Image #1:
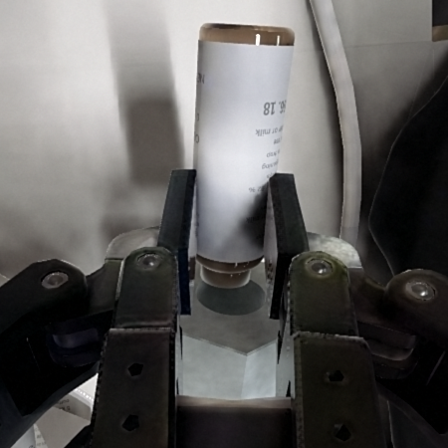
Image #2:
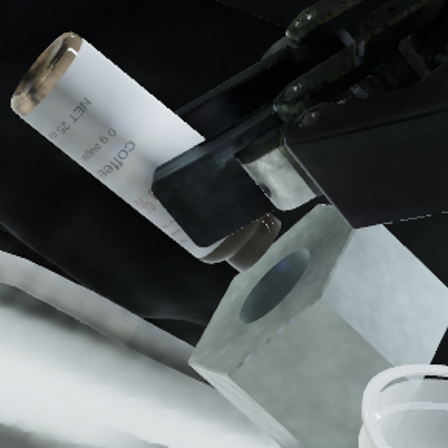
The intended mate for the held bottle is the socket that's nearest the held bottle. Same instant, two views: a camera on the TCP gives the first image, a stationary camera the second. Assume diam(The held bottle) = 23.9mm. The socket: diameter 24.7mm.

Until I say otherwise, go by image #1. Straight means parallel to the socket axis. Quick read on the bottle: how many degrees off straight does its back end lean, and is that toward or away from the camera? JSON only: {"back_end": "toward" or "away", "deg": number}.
{"back_end": "away", "deg": 4.3}
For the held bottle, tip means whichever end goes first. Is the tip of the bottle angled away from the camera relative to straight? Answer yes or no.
no
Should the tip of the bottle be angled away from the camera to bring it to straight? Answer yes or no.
yes
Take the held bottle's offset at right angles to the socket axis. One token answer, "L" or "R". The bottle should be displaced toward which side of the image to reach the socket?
R
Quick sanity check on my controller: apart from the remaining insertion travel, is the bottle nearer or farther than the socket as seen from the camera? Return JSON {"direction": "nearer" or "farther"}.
{"direction": "nearer"}
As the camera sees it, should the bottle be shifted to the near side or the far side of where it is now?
the far side
